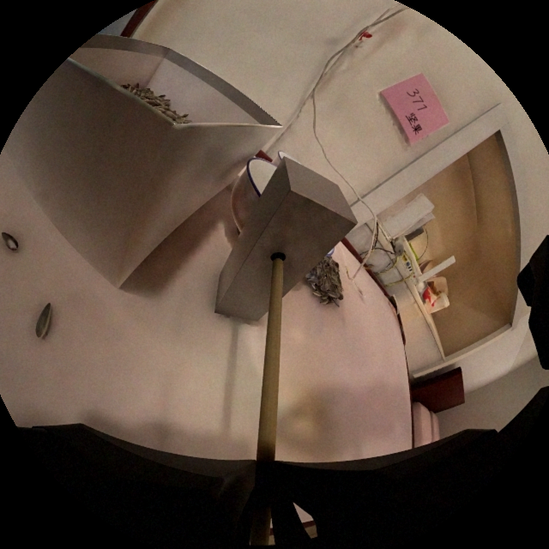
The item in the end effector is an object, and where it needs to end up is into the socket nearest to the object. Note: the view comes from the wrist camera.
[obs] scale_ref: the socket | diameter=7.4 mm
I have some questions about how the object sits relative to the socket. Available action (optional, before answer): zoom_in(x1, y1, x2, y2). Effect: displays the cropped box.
zoom_in(210, 240, 310, 340)
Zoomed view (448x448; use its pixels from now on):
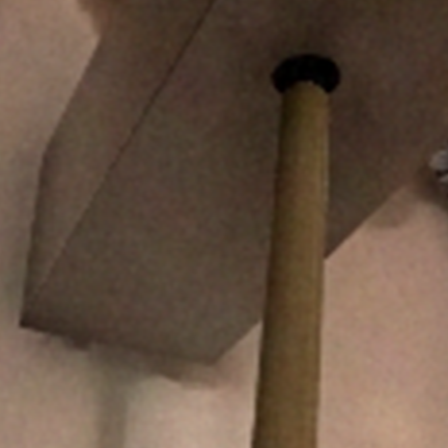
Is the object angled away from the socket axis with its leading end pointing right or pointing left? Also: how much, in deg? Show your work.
Leading end at (305, 91)
30 mm back along its center line: (292, 321)
If it were straight, that would be at (319, 318)
The difference has a component of 27.7 px left
At about 9.93 px/mm, that's 27.7 / 9.93 = 2.8 mm
Its back end leans asin(2.8 / 30) = 5° that way, so its leading end points right
Answer: right, 5°
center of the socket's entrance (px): (306, 77)
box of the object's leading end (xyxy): [282, 76, 328, 106]
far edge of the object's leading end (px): (306, 106)
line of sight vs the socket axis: 48°
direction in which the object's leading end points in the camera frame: [0.06, -0.81, 0.58]
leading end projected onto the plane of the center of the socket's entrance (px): (305, 81)
